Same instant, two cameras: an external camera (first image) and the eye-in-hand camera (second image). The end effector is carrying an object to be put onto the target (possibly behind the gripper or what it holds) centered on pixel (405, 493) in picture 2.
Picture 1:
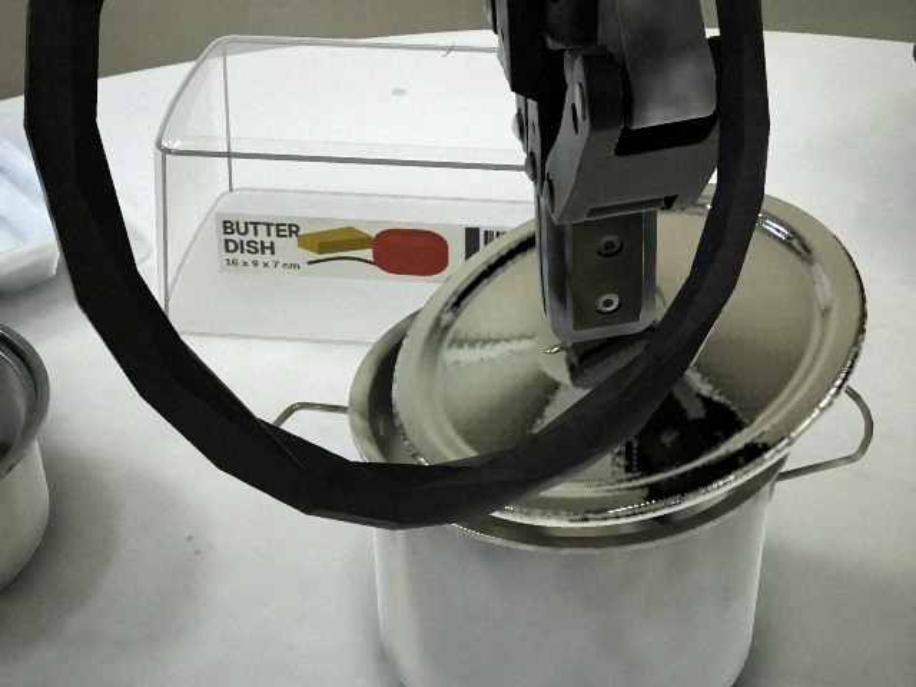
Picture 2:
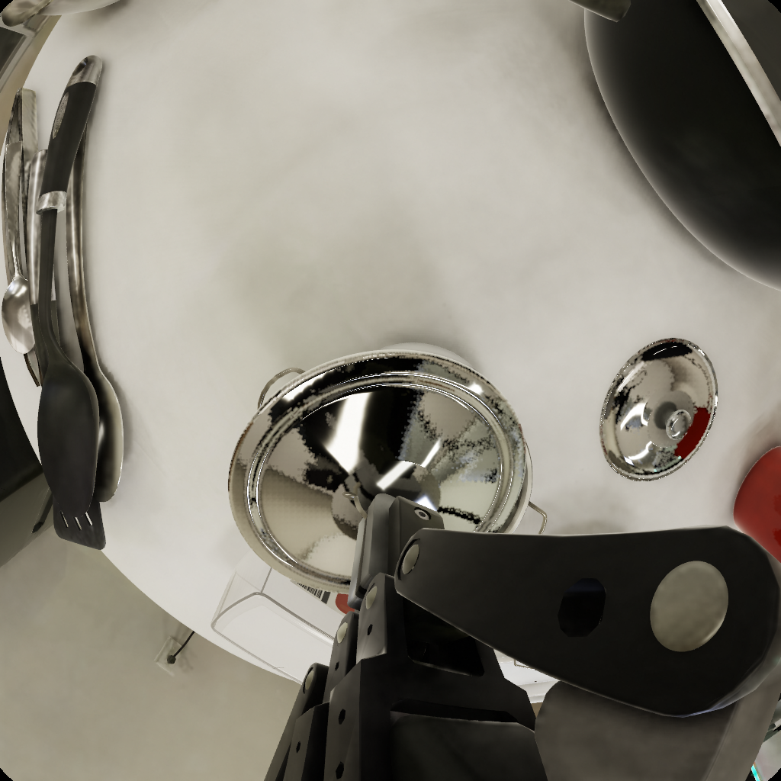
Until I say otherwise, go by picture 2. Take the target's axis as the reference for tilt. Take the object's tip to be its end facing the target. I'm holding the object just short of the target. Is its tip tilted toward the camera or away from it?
Toward the camera.
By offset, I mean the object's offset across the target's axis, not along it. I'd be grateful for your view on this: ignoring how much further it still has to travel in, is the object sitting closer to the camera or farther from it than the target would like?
closer
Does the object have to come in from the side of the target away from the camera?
No
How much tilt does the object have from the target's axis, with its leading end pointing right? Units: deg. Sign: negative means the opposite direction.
-17.1
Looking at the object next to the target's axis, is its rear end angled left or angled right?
right
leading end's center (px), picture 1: [621, 341]
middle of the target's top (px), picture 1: [570, 396]
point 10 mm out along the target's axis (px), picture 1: [571, 359]
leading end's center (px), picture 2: [385, 498]
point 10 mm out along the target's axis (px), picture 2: [404, 508]
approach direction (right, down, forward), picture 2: [0.09, -0.31, 0.95]
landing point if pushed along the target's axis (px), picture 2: [390, 472]
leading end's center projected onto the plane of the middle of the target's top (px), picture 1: [618, 406]
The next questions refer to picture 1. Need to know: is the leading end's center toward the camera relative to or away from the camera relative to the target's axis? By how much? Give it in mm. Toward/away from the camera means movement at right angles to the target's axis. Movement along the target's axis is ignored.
2.9 mm toward
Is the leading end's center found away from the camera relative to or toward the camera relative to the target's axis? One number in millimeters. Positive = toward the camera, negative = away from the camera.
2.9
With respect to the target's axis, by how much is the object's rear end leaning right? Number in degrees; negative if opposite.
-15.9
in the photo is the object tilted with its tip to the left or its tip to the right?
right
